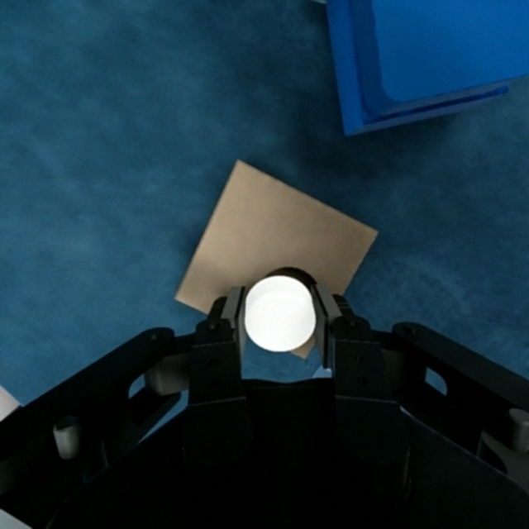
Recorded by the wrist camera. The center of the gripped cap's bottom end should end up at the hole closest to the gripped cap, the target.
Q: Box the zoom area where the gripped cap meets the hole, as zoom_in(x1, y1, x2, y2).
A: zoom_in(220, 210, 360, 350)
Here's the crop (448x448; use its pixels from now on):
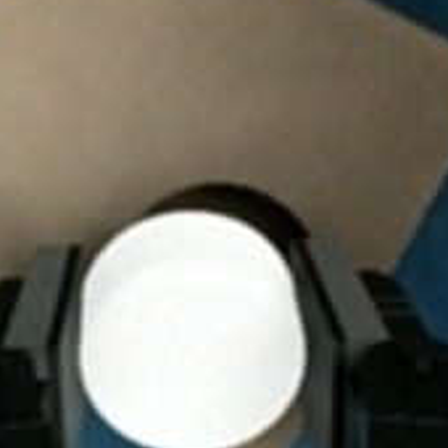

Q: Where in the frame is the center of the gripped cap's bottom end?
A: [188, 309]

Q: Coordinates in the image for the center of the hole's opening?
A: [216, 286]

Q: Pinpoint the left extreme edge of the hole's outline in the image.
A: [112, 301]

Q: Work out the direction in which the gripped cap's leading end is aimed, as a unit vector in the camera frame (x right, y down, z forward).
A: [0.00, -0.39, 0.92]

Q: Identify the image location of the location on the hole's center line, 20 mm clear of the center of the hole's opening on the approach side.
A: [225, 333]

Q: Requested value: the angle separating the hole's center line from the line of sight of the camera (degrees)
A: 19°

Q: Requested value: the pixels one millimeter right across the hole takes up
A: 6.3

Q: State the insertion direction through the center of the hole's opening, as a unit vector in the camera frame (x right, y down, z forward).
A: [0.00, -0.23, 0.97]

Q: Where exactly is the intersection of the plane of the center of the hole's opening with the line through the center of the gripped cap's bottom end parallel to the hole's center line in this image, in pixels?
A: [185, 288]

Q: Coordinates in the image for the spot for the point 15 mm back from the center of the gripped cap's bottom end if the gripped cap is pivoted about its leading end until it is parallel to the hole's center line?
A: [192, 348]

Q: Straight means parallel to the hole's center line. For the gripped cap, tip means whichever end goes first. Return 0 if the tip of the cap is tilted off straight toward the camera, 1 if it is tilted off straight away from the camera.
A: 0

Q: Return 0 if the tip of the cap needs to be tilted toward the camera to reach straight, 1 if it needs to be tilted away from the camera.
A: 1
